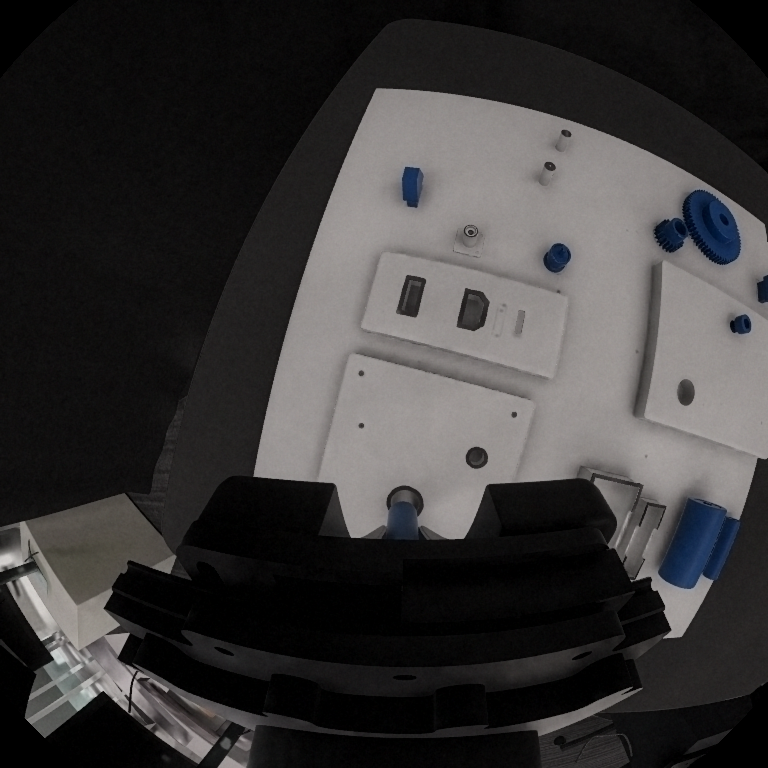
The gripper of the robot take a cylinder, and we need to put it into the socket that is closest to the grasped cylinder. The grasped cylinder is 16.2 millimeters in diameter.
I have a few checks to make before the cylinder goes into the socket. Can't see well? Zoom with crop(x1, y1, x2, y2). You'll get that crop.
crop(350, 450, 450, 550)
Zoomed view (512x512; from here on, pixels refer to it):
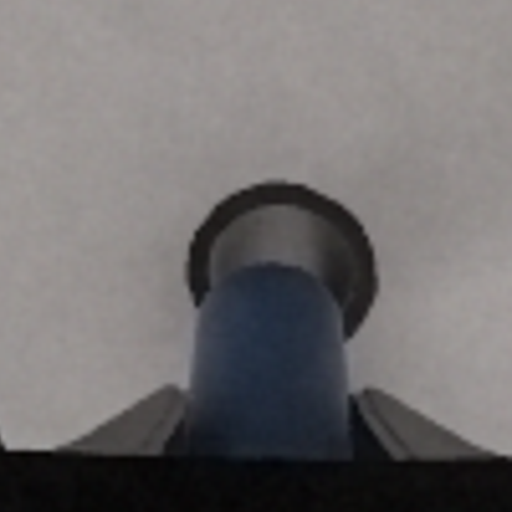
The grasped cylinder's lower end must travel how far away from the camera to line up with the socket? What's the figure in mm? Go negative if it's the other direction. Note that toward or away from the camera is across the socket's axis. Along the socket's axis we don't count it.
-3.4
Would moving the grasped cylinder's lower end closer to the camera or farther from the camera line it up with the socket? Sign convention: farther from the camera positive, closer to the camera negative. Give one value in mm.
-3.4
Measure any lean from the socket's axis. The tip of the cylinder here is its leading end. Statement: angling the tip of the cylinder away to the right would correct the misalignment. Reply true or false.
true
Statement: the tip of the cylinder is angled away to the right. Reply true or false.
false
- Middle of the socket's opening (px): (281, 275)
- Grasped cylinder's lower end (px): (269, 328)
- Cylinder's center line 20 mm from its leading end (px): (269, 401)
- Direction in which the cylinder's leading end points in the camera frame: [0.05, 0.01, 1.00]
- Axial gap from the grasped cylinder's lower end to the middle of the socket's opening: 8.6 mm
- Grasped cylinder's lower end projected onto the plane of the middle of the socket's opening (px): (278, 303)
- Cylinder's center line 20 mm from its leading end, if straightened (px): (244, 397)
